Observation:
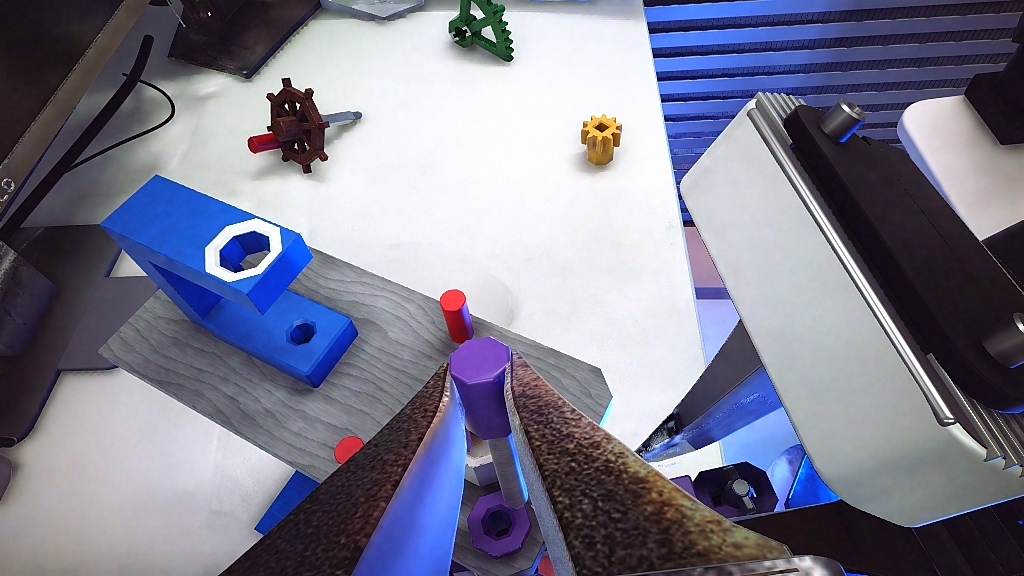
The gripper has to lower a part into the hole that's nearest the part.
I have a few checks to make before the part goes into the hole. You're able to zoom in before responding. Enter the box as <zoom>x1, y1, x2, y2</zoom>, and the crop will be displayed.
<zoom>440, 420, 580, 560</zoom>
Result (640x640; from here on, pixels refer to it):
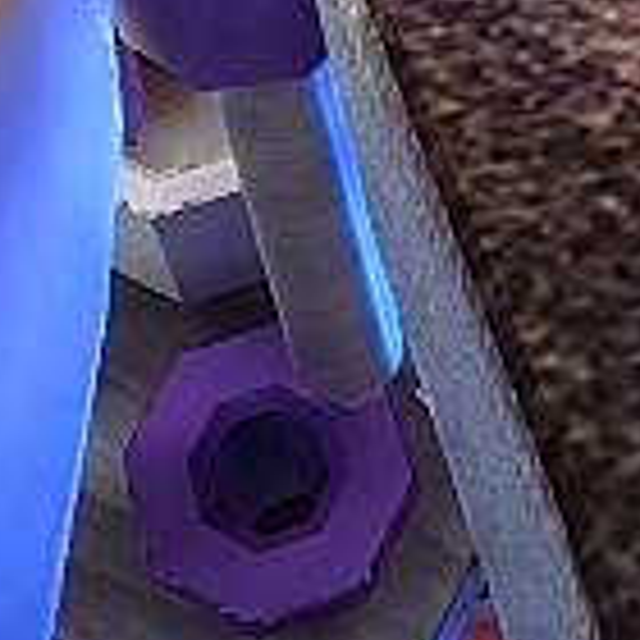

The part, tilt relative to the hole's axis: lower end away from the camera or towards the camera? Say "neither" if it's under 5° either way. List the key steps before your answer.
If it were straight, the part would be seen about 16° from end-on
It's seen about 30° from end-on
Its upper end leans 30 - 16 = 14° away from the camera, so its lower end points towards the camera
So: Towards

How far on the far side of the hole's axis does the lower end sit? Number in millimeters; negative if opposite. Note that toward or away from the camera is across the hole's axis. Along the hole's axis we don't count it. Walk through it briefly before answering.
Lower end at (354, 377), hole at (268, 467)
Gap along the axis ≈ 6.9 mm
Pushed straight in, it lands at (362, 407)
Its miss has a component of 25.6 px away from the camera
Scale that way ≈ 15.66 px/mm
Offset = 25.6 / 15.66 = 1.6 mm
So: +1.6

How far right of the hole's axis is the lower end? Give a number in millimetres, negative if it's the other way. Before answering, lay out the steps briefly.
Lower end at (354, 377), hole at (268, 467)
Gap along the axis ≈ 6.9 mm
Pushed straight in, it lands at (362, 407)
Its miss has a component of 107.7 px right
Scale that way ≈ 15.44 px/mm
Offset = 107.7 / 15.44 = 7.0 mm
So: +7.0
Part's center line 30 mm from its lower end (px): (282, 106)
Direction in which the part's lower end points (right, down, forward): [0.14, 0.74, 0.66]
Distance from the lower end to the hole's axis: 7.2 mm
